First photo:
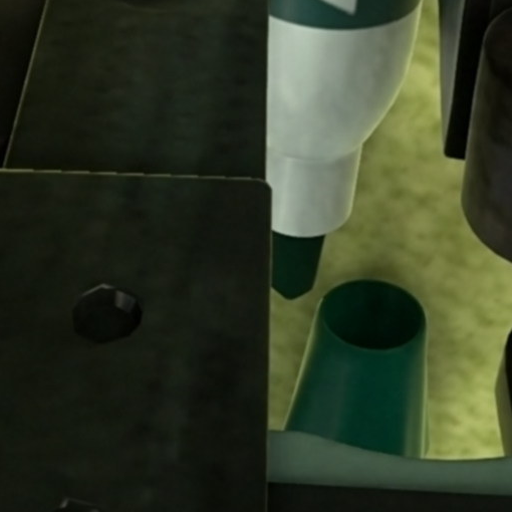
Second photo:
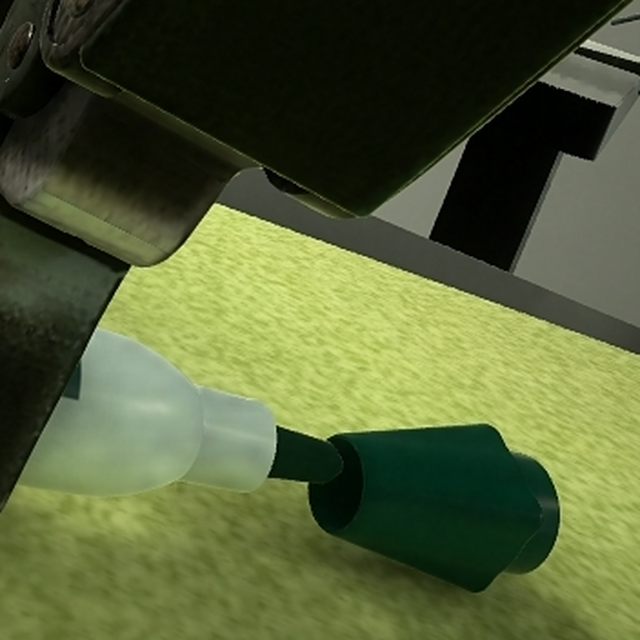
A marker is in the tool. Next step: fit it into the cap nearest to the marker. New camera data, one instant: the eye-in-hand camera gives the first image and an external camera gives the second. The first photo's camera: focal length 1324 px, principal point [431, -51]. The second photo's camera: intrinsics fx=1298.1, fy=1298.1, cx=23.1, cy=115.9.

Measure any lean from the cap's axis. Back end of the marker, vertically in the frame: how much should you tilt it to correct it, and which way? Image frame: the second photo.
2°, down
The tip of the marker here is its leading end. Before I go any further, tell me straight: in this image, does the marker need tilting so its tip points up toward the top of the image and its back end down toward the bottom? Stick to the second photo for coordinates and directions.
Yes
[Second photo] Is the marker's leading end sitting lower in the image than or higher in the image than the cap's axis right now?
higher
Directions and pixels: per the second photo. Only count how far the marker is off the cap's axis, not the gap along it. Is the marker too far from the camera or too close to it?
Too close to the camera, by 12 mm.
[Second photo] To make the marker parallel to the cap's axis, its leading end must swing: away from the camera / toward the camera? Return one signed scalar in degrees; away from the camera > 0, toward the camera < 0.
-1
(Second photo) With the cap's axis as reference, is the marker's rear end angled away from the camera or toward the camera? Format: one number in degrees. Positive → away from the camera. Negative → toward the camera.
-1
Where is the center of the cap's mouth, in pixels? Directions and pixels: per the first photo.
[372, 314]
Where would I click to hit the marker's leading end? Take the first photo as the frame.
[290, 294]
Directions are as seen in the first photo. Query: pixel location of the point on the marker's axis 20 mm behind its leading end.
[308, 136]
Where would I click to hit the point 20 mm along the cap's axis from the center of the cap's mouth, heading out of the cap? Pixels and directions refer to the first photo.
[395, 165]
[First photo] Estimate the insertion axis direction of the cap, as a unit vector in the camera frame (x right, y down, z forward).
[-0.14, 0.90, 0.42]
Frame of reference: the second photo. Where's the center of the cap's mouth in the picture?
[335, 483]
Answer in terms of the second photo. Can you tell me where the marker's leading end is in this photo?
[339, 465]
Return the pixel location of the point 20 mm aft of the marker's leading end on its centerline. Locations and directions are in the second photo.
[187, 432]
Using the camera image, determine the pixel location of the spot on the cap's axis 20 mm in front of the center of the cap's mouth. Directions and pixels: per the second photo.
[193, 460]
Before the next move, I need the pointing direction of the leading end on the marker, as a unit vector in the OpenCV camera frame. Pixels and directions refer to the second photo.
[0.90, 0.27, 0.34]
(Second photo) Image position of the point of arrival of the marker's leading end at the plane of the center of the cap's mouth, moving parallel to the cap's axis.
[397, 475]
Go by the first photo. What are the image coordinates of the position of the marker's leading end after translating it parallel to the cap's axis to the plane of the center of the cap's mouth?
[283, 354]
